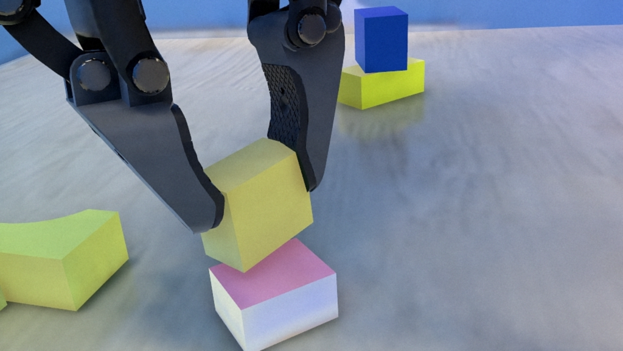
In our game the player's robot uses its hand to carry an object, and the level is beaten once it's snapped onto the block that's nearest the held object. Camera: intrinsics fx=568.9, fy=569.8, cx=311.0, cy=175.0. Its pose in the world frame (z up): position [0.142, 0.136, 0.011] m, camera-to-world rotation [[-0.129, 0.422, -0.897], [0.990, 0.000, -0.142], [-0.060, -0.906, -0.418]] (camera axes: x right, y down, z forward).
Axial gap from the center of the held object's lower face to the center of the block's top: 3.6 mm

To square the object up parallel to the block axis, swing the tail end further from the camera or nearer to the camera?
Further

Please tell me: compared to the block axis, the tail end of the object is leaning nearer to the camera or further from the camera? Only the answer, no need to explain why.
Nearer
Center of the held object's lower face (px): (261, 237)

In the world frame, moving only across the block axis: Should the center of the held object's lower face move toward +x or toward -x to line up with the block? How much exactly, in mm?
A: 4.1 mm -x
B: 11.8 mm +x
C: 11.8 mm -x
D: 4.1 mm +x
B

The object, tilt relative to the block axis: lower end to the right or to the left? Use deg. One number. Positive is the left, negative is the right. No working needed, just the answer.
-4

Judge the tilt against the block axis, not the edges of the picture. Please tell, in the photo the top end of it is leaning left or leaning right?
left
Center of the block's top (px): (271, 270)
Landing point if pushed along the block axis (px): (262, 248)
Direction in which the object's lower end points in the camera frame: [0.12, 0.88, 0.46]

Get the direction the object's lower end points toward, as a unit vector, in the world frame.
[-0.06, 0.05, -1.00]
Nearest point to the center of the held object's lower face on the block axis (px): (270, 259)

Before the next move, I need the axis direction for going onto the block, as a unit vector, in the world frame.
[0.00, 0.00, -1.00]
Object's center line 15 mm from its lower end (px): (252, 195)

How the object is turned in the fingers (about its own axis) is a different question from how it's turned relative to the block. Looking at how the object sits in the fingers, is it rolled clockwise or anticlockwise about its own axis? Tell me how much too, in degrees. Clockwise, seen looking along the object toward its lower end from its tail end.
19° anticlockwise
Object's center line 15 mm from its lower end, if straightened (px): (256, 194)

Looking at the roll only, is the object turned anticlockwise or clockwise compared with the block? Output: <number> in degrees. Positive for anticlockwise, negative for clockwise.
19

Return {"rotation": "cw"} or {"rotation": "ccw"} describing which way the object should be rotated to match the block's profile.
{"rotation": "cw"}

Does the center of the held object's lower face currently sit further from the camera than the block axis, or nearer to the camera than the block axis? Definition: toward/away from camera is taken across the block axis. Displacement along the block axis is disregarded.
Further
